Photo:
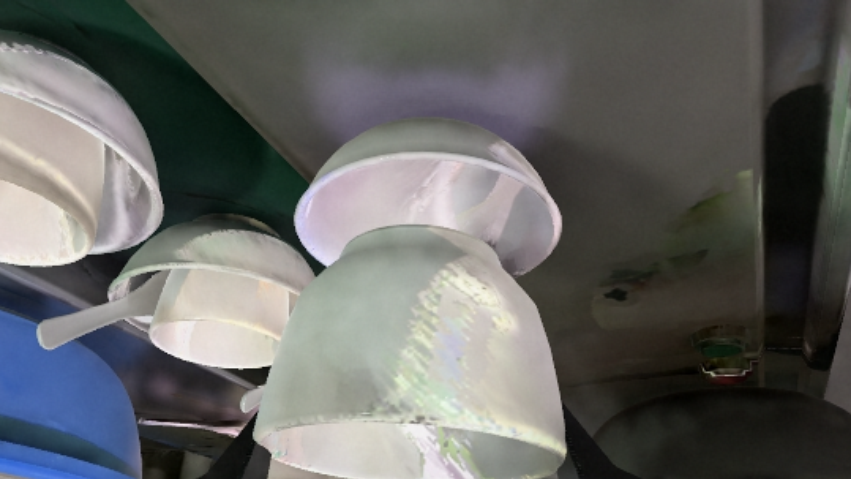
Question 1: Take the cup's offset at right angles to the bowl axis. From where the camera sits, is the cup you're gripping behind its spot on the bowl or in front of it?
In front
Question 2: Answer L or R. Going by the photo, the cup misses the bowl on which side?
L
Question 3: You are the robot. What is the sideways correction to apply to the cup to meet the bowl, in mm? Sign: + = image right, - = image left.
+2 mm
